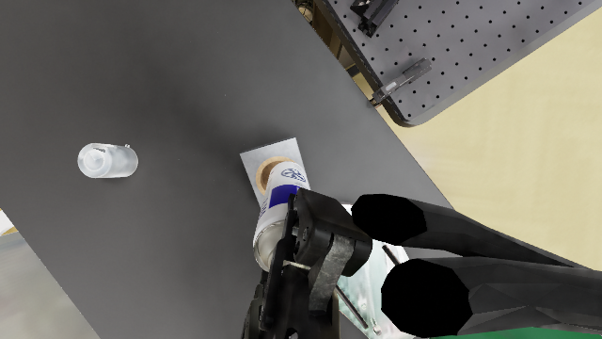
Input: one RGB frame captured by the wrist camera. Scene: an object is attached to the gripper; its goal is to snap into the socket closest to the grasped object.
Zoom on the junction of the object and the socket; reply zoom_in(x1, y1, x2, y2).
zoom_in(230, 130, 330, 230)
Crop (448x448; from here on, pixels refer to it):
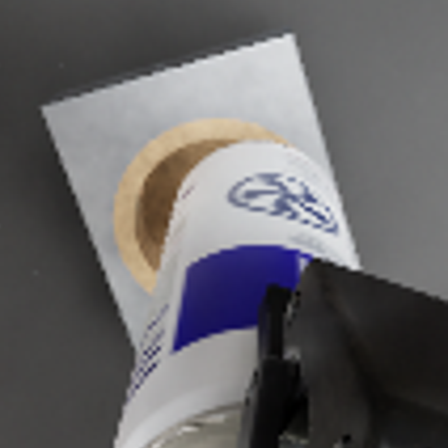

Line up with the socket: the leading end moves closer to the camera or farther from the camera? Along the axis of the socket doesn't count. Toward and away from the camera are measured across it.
farther

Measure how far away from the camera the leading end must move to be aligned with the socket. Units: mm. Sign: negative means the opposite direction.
+4.8

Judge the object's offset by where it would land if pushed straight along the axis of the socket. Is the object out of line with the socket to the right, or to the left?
right

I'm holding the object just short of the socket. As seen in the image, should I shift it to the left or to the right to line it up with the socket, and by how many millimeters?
To the left, 13.1 mm
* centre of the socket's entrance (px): [221, 222]
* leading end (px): [257, 215]
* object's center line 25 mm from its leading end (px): [257, 242]
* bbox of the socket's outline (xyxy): [134, 138, 308, 301]

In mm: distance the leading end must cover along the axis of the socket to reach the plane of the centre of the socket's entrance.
Can't tell exactly from this far: probably 0 to 8 mm. A closer look would help.
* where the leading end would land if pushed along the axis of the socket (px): [257, 212]
